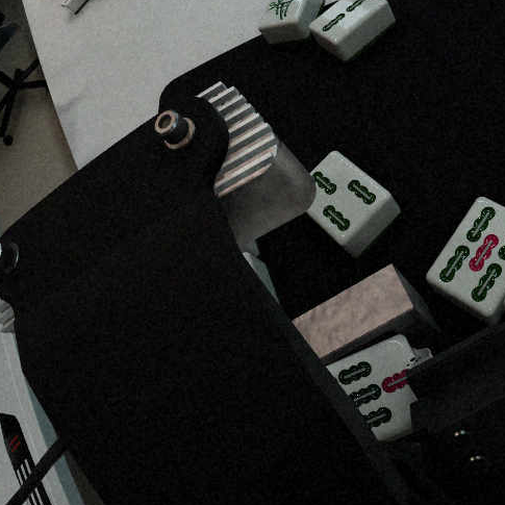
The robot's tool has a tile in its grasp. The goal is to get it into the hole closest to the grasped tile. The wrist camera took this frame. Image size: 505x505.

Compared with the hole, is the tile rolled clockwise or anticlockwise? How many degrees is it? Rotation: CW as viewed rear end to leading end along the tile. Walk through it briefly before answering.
Across its leading end, its midline runs from [300, 384] to [404, 339]
Matched to the hole, that would run from [304, 386] to [401, 335]
So it's rolled about 13° clockwise
Final answer: clockwise, 13 deg
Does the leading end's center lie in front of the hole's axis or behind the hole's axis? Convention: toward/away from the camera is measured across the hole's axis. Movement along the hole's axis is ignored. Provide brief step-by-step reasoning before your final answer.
Leading end at [352, 362], hole at [350, 362]
Gap along the axis ≈ 1.9 mm
Pushed straight in, it lands at [350, 358]
Its miss has a component of 4.3 px toward the viewer
Scale that way ≈ 0.79 px/mm
Offset = 4.3 / 0.79 = 5.4 mm
Final answer: in front
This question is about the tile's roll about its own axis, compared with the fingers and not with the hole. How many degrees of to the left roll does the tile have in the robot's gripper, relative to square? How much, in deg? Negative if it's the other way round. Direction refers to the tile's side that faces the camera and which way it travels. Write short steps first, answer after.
Across its leading end, its midline runs from [300, 384] to [404, 339]
Square in the fingers, that would run from [304, 386] to [402, 336]
So it's rolled about 12° to the right
Final answer: -12
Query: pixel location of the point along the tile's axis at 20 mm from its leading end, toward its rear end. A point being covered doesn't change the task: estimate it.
[372, 409]
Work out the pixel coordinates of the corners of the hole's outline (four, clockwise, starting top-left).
[288, 383], [391, 328], [409, 341], [315, 390]
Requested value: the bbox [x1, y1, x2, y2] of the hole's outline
[288, 328, 409, 390]
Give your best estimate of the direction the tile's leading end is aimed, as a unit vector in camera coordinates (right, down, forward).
[-0.38, -0.81, 0.44]
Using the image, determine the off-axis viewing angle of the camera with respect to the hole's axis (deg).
72 deg
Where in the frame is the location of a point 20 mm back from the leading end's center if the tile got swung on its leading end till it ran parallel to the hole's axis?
[372, 409]
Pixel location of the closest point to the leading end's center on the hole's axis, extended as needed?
[352, 366]
